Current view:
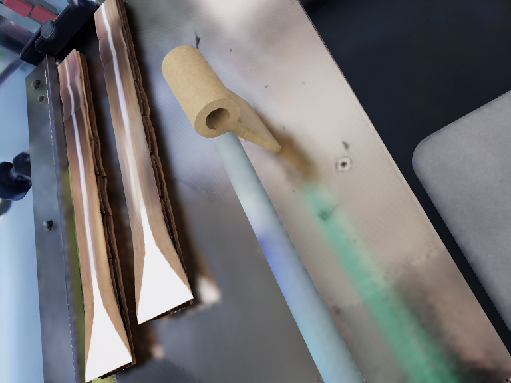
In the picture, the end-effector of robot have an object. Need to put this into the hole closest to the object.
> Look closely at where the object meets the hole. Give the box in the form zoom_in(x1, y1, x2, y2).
zoom_in(140, 80, 310, 250)
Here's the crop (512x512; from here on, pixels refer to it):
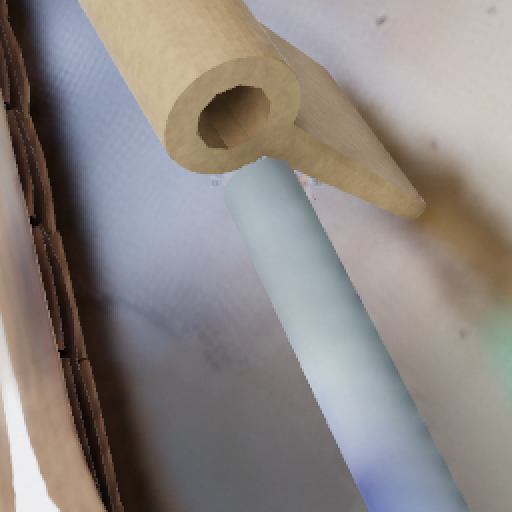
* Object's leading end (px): [259, 185]
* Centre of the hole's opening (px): [234, 118]
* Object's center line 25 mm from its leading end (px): [315, 299]
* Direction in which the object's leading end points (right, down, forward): [-0.39, -0.78, 0.49]
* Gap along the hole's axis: 9.0 mm
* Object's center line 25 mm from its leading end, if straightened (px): [326, 291]
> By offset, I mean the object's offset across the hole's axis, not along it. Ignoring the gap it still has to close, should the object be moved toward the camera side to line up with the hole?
Yes
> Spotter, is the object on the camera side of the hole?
No
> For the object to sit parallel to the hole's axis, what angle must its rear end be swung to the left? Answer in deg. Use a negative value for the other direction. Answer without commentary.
-5
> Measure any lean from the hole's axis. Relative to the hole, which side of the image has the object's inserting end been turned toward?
Right
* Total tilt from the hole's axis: 5 deg
